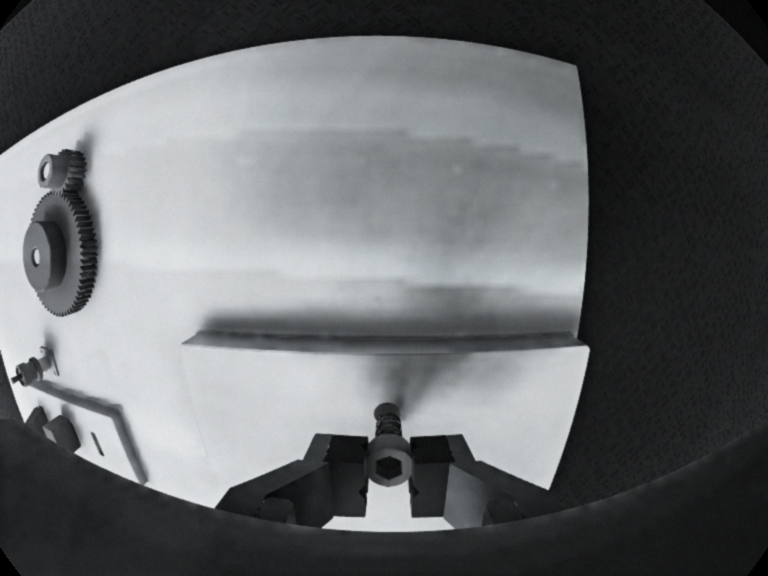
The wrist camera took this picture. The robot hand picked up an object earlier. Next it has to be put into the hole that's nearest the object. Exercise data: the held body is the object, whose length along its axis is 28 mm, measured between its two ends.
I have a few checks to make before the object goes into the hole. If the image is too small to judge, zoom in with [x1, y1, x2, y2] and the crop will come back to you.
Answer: [320, 390, 440, 510]
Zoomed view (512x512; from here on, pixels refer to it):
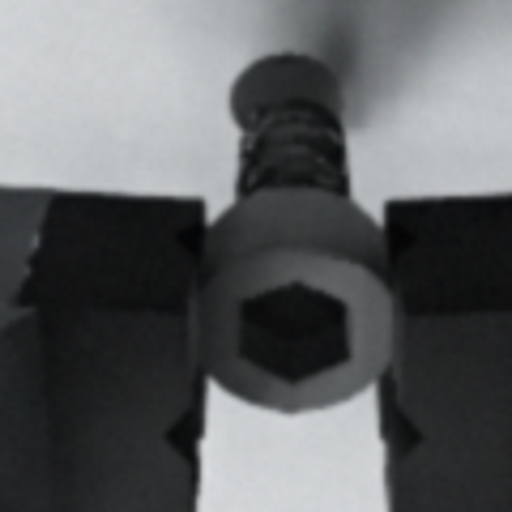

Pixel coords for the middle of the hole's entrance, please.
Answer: x=287, y=102

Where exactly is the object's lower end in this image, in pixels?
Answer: x=292, y=141

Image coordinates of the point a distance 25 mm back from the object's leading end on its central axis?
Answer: x=294, y=305

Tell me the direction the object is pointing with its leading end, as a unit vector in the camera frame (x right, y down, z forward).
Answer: [0.01, -0.02, 1.00]

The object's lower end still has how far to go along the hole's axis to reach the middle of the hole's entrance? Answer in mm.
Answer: 2.4 mm

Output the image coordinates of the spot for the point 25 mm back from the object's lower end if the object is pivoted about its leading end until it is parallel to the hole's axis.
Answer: x=300, y=354

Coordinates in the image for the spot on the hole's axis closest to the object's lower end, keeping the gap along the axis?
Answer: x=288, y=118

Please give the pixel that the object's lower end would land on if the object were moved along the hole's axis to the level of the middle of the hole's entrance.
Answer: x=292, y=125

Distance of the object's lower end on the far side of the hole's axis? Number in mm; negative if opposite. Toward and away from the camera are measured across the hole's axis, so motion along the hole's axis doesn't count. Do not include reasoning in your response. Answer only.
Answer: 2.3

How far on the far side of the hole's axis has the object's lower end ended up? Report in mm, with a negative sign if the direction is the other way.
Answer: 2.3

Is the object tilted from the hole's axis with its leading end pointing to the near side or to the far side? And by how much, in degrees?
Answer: far side, 9 deg

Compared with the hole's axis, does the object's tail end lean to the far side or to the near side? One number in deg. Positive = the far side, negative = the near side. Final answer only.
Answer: -9

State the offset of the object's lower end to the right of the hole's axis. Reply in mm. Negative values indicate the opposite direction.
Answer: 0.3

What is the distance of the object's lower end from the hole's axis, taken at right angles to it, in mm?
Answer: 2.3 mm
